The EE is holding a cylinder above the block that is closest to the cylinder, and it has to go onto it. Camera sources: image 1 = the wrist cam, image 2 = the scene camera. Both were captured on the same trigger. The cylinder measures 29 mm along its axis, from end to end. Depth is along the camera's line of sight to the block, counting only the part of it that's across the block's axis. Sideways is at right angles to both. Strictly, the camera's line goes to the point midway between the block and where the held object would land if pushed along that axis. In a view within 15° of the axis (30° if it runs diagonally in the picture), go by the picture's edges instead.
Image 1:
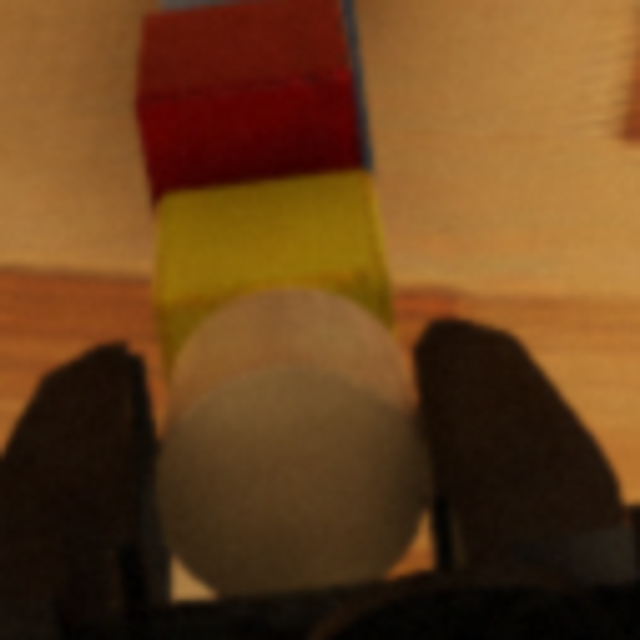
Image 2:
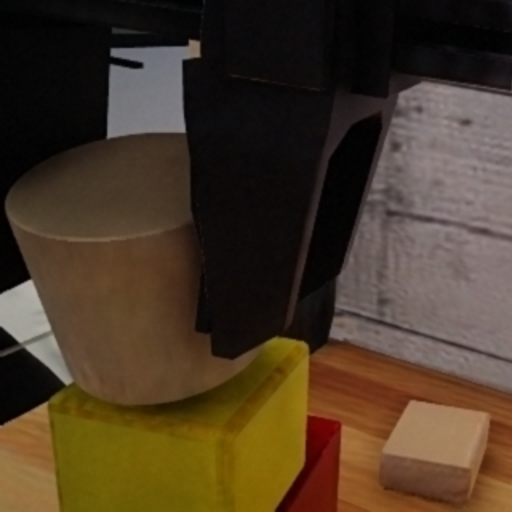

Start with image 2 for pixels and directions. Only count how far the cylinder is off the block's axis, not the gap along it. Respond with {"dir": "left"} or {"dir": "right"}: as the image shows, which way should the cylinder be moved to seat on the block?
{"dir": "right"}
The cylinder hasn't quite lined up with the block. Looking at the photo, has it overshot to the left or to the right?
It has overshot to the left.
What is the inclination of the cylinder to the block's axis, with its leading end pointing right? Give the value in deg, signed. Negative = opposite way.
+7
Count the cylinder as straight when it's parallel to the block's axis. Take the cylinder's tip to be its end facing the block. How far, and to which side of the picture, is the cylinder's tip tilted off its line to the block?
7° to the right
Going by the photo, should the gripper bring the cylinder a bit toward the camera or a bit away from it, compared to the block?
A bit away from the camera, 1.9 mm.
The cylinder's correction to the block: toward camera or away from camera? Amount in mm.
Away from camera, 1.9 mm.
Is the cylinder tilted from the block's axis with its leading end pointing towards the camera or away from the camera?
away
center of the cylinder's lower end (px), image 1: (290, 399)
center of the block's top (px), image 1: (285, 387)
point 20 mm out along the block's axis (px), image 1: (292, 482)
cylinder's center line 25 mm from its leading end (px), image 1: (290, 479)
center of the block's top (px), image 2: (191, 363)
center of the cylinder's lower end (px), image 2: (175, 335)
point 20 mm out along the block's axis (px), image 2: (185, 253)
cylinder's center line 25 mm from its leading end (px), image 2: (141, 202)
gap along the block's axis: 6.9 mm
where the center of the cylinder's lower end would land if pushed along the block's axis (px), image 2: (177, 372)
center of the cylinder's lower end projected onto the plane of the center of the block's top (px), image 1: (288, 368)
